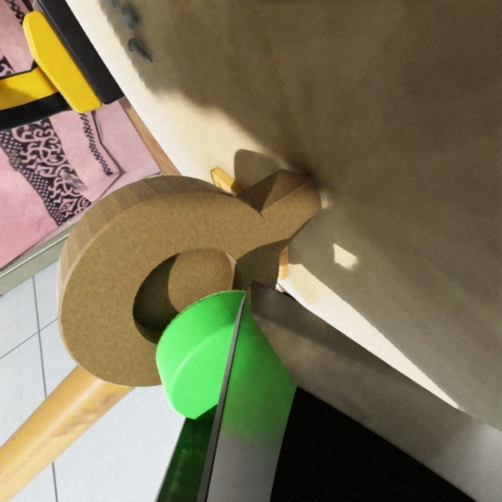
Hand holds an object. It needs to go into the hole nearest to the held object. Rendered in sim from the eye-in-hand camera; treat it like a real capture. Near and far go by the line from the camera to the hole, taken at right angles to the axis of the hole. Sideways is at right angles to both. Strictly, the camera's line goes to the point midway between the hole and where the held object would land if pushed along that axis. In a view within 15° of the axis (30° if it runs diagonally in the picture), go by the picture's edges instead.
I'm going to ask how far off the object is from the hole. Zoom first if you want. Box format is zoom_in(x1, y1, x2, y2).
zoom_in(60, 190, 290, 420)
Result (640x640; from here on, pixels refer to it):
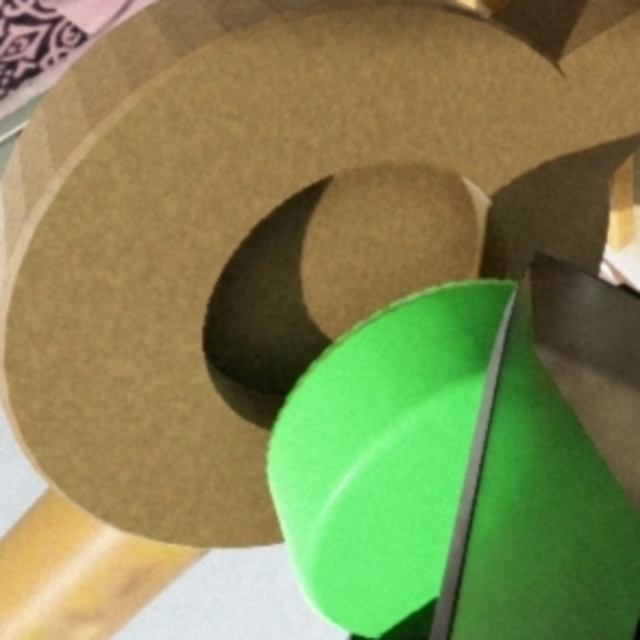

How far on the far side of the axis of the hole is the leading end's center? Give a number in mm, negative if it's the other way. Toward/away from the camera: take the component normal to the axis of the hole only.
5.2

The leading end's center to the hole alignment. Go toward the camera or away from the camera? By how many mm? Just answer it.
toward, 5.2 mm

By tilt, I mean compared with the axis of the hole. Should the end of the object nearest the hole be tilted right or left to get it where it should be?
left

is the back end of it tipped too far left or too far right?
left

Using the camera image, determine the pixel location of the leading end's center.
(439, 418)

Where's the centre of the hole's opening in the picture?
(372, 306)

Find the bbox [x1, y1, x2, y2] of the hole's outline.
[203, 160, 507, 436]

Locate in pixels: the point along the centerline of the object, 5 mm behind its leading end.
(459, 455)

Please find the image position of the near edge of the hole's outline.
(294, 194)

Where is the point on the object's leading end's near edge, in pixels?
(368, 317)

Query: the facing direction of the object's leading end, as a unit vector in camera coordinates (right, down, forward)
[-0.47, -0.46, 0.76]

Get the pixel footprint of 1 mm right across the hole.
9.5

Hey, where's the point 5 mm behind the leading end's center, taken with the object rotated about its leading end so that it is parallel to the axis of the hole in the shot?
(463, 452)

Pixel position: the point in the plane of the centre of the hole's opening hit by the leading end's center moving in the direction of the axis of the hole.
(384, 339)

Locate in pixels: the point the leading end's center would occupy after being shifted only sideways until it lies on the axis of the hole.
(427, 383)
